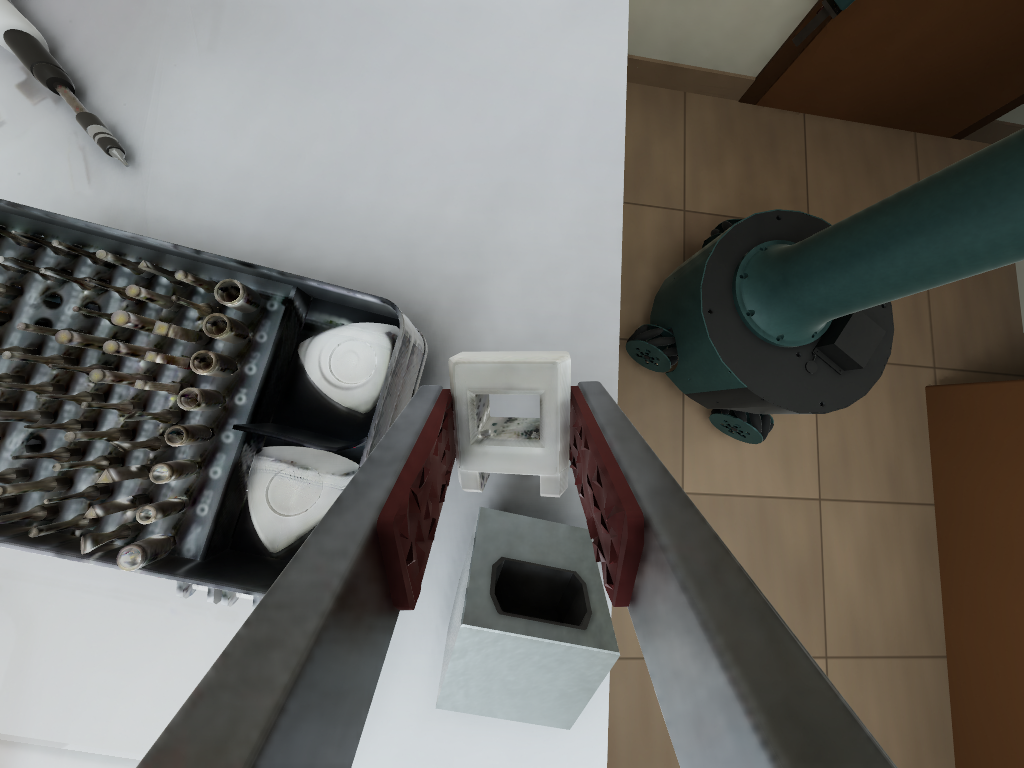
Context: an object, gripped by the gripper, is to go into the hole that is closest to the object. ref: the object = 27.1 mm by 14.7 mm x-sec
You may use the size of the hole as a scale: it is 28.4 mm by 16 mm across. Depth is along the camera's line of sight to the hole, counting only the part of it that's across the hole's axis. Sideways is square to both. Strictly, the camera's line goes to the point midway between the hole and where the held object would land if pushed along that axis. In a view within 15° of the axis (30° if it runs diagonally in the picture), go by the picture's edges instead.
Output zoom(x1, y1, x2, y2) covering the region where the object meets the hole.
zoom(230, 210, 680, 660)
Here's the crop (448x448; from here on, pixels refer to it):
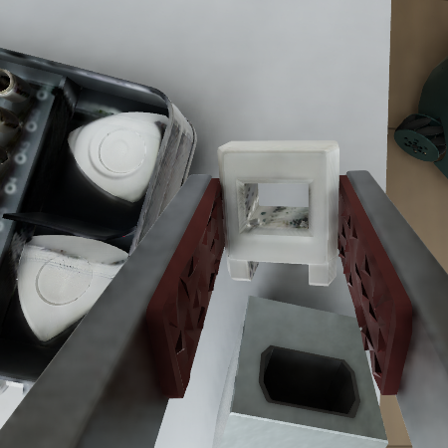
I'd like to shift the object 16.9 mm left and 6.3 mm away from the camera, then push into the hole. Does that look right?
Not yet. That move goes the wrong way. Swing the object's back end 17.8 degrees right and 3.1 degrees towards the camera, pivoting on its leading end. Roll it 8.1 degrees counterclockwise, as seen from its back end. Shift the object 16.9 mm right and 6.3 mm away from the camera. Then slide it straight in.
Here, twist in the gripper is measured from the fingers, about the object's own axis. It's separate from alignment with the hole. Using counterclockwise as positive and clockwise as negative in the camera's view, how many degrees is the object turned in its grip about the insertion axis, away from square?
-8.6°
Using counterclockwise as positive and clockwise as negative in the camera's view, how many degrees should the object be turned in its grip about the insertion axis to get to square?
+8.6°
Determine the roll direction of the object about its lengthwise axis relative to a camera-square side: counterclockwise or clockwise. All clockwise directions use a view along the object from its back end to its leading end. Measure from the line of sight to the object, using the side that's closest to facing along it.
clockwise
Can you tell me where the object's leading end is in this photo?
[282, 273]
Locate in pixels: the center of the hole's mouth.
[309, 379]
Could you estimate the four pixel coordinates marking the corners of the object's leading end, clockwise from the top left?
[238, 260], [334, 265], [335, 290], [225, 283]
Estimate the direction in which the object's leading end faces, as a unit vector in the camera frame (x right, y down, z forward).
[0.03, 0.97, 0.25]
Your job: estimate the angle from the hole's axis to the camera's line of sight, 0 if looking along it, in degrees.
37.8
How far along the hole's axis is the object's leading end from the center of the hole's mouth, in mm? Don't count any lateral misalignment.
37.5 mm
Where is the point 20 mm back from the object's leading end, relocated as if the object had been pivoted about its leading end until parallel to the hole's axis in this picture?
[303, 206]
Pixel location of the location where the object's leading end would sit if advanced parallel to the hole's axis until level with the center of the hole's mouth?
[251, 370]
